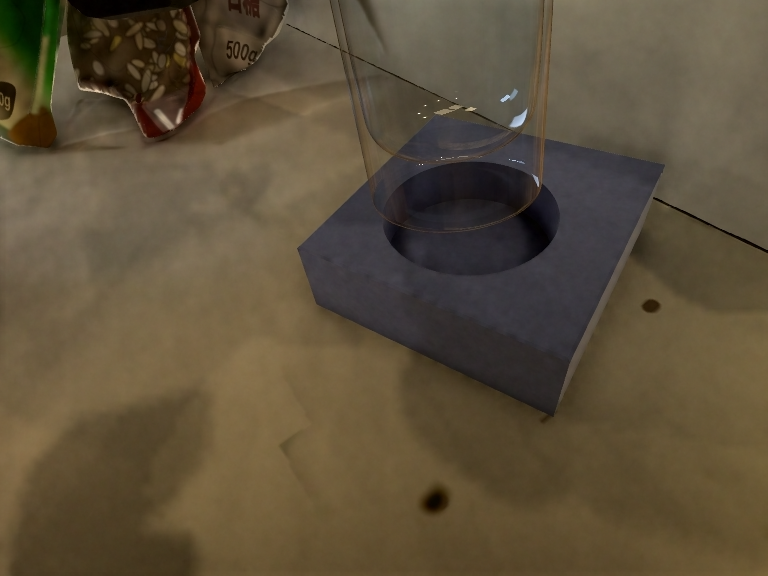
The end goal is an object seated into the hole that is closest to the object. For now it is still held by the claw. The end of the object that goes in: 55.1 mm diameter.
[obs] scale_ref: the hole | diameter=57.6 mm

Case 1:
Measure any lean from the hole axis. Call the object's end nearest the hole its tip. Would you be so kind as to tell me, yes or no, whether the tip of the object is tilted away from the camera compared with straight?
No
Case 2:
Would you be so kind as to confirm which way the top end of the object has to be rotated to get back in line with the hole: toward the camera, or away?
Toward
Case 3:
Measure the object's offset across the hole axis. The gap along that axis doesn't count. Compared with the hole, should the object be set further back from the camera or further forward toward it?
Further forward
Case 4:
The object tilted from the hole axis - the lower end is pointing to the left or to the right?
Right
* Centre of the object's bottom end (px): (454, 191)
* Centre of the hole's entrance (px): (468, 211)
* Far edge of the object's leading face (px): (456, 158)
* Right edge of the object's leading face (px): (540, 184)
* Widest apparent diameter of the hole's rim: 177 px
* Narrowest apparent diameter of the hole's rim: 114 px
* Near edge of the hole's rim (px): (469, 275)
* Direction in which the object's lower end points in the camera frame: [0.16, 0.79, 0.60]
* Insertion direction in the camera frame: [0.12, 0.66, 0.74]
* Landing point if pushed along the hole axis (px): (454, 204)
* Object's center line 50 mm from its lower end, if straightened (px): (452, 32)
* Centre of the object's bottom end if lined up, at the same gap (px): (468, 198)
